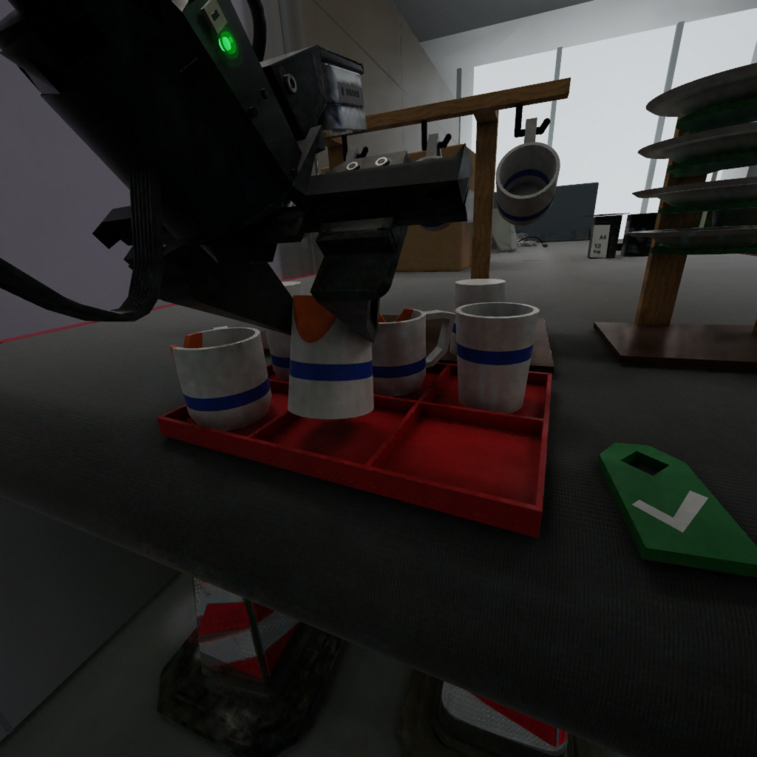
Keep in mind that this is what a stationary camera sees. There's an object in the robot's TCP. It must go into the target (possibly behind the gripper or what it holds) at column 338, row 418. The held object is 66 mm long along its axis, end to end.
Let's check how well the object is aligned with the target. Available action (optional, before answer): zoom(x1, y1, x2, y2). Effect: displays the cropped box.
zoom(200, 220, 500, 520)
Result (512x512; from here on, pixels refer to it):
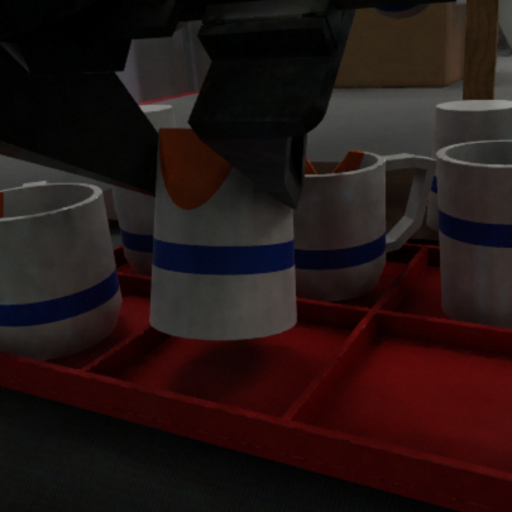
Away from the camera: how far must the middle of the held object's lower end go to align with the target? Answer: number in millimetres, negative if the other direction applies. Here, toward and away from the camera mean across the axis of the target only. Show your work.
Leading end at (224, 319), target at (236, 339)
Gap along the axis ≈ 9.1 mm
Pushed straight in, it lands at (226, 342)
Its miss has a component of 1.6 px nearer to the camera
Scale that way ≈ 1.27 px/mm
Offset = 1.6 / 1.27 = 1.3 mm
Final answer: 1.3
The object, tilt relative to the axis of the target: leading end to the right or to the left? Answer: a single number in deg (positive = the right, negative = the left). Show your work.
Leading end at (224, 319)
50 mm back along its center line: (225, 178)
If it were straight, that would be at (208, 182)
The difference has a component of 17.0 px to the right
At about 3.0 px/mm, that's 17.0 / 3.0 = 5.7 mm
Its back end leans asin(5.7 / 50) = 7° that way, so its leading end points to the left
Final answer: -7
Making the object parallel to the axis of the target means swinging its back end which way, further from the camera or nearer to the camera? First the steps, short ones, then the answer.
If it were straight, the object would be seen about 64° from end-on
It's seen about 75° from end-on
Its back end leans 75 - 64 = 11° further from the camera, so its leading end points nearer to the camera
Final answer: nearer
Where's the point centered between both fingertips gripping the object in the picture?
(236, 198)
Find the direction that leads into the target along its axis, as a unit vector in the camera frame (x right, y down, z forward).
[0.06, 0.93, 0.37]
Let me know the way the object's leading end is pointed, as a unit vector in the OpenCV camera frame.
[-0.03, 0.98, 0.18]
